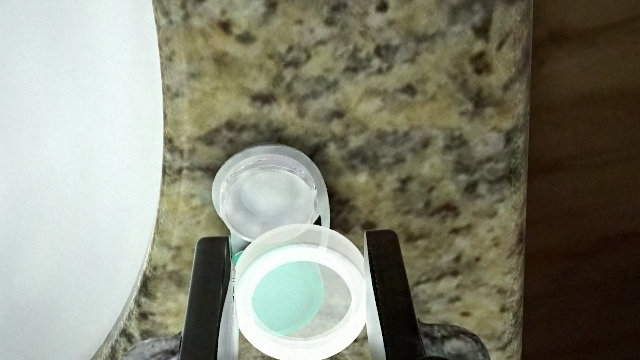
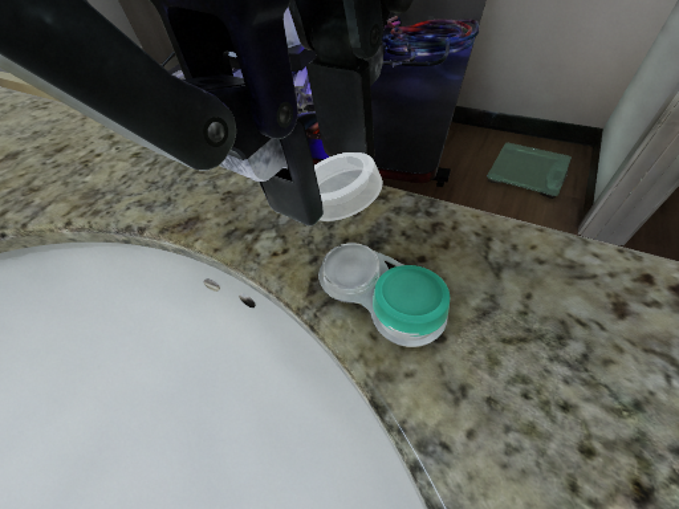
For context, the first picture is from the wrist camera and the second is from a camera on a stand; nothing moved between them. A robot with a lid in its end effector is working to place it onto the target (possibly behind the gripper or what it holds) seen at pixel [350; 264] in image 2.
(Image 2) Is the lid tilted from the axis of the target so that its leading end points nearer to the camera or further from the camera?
Nearer
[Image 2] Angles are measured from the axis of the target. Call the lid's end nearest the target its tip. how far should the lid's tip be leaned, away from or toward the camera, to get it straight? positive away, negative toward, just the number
+6.5°
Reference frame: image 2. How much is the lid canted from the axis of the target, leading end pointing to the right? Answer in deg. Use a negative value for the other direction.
+13.1
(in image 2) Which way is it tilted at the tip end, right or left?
right
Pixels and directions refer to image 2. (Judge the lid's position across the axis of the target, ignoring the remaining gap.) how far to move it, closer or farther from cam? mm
closer, 7 mm
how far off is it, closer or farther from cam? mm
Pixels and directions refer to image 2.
farther, 7 mm
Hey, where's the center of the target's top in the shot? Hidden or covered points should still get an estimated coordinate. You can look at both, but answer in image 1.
[269, 206]
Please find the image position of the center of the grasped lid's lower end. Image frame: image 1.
[301, 286]
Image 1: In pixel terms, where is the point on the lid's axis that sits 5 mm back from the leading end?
[301, 297]
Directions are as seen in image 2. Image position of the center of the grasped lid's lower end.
[342, 193]
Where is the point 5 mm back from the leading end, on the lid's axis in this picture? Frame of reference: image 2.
[338, 182]
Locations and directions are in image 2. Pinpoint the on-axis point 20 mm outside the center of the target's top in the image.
[346, 235]
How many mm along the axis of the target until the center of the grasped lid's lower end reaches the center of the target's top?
37 mm
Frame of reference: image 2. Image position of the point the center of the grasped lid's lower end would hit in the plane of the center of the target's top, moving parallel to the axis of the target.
[349, 253]
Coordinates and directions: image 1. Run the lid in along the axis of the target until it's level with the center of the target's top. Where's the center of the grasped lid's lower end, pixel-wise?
[288, 192]
